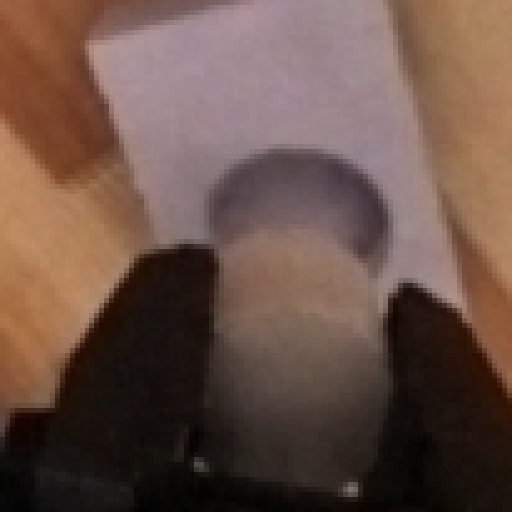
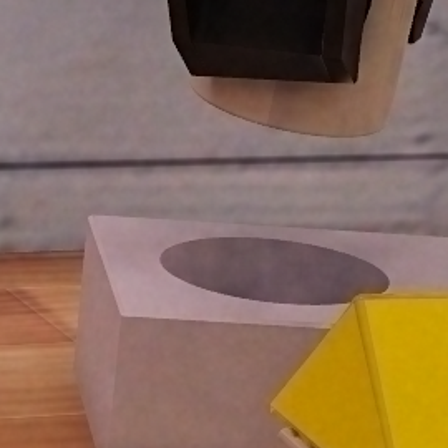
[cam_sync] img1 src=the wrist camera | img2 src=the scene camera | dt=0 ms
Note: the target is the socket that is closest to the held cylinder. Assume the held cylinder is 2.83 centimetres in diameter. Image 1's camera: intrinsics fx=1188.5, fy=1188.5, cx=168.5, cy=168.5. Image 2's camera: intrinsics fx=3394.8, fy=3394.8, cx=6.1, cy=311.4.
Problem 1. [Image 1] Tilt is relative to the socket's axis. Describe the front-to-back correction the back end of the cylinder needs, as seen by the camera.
Leaning away from the camera
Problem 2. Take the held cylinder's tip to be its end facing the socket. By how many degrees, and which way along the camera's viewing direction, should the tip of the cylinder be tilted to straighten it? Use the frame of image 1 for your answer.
6° toward the camera
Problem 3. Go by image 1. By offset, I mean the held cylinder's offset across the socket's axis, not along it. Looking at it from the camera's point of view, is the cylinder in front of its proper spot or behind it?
behind
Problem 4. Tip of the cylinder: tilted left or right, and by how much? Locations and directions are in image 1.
Left by 2°
